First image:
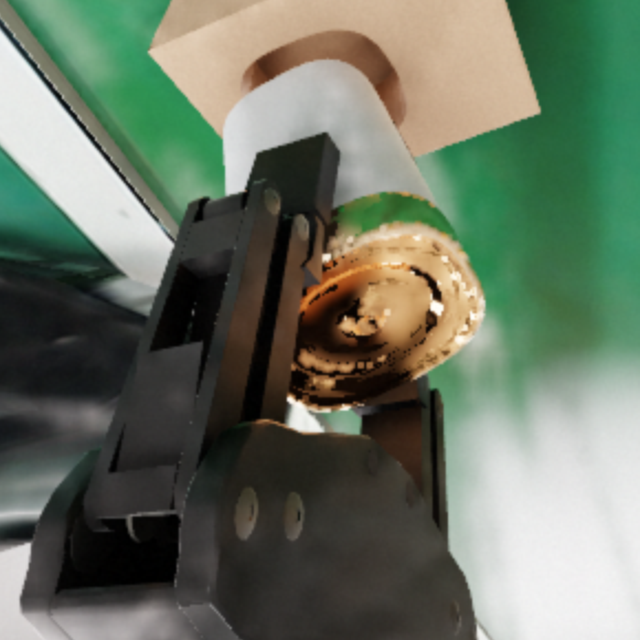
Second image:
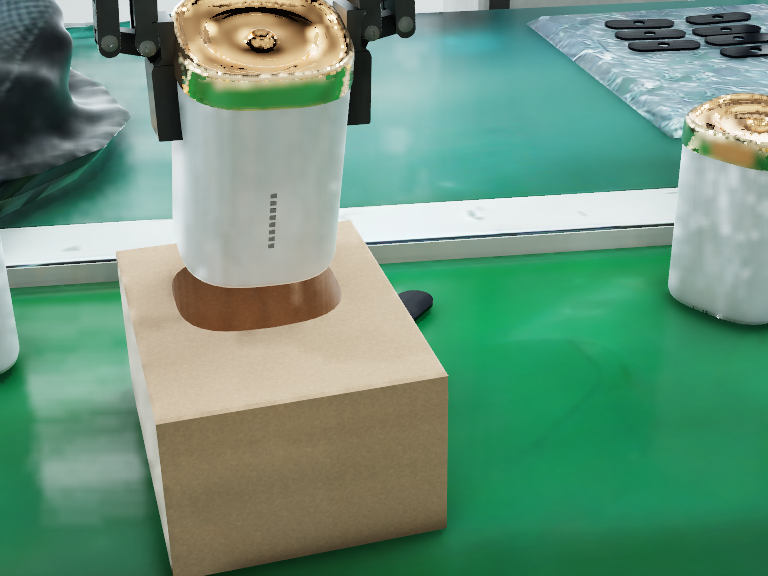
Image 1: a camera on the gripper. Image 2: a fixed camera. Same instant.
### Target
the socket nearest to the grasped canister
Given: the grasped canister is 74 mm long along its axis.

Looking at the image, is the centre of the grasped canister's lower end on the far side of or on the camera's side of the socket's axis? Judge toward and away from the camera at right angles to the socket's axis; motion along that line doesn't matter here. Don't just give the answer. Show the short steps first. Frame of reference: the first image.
The first image: leading end at [311, 132], socket at [326, 100]
The second image: leading end at [253, 238], socket at [256, 288]
Let g be the gap along the axis, d the offset away from the first image's camera, and s the offset to the right in the first image
s ≈ -4.7 mm
In the first image it looks 10.3 mm out along the axis: 0.63 g + 0.78 d + 0.02 s = 10.3
In the second image it looks 0.3 mm across the axis (right is positive): -0.95 d - 0.32 s = 0.3
Solving: g = 14.9 mm, d = 1.3 mm
Answer: far side

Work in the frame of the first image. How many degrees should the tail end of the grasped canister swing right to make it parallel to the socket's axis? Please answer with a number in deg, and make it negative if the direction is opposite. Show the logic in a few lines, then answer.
Leading end at [311, 132]
50 mm back along its center line: [345, 244]
If it were straight, that would be at [306, 269]
The difference has a component of 38.0 px right
At about 4.1 px/mm, that's 38.0 / 4.1 = 9.3 mm
Its tail end leans asin(9.3 / 50) = 11° that way, so its leading end points left
Answer: -11

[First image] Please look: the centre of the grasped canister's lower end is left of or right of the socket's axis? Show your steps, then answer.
Leading end at [311, 132], socket at [326, 100]
Gap along the axis ≈ 15.0 mm
Pushed straight in, it lands at [312, 103]
Its miss has a component of 13.8 px left
Scale that way ≈ 2.95 px/mm
Offset = 13.8 / 2.95 = 4.7 mm
Answer: left

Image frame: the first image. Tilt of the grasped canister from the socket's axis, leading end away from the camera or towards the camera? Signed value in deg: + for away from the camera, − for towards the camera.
9
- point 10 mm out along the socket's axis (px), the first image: [326, 119]
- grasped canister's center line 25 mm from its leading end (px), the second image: [256, 174]
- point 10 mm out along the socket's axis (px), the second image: [254, 260]
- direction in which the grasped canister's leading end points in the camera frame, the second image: [-0.10, 0.76, 0.65]
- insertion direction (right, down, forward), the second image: [0.01, 0.88, 0.47]
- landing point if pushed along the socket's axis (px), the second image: [256, 281]
